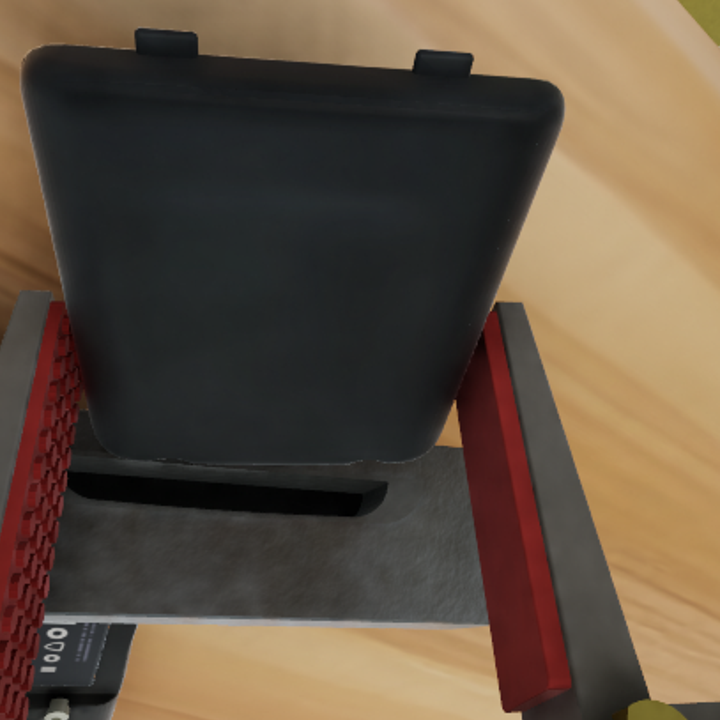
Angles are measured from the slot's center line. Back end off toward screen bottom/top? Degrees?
Toward screen top, 15.3°
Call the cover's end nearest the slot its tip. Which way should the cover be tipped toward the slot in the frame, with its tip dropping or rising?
rising
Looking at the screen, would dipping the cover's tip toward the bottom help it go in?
No
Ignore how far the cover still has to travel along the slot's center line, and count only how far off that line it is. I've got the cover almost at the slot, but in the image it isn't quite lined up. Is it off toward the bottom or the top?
top
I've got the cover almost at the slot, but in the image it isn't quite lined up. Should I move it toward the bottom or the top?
bottom
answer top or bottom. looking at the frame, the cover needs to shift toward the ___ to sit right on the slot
bottom
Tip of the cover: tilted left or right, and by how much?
Right by 13.5°
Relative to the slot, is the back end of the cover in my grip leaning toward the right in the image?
No
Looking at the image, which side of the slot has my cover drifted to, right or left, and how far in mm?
Right, 4.6 mm
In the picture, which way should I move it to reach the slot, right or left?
left
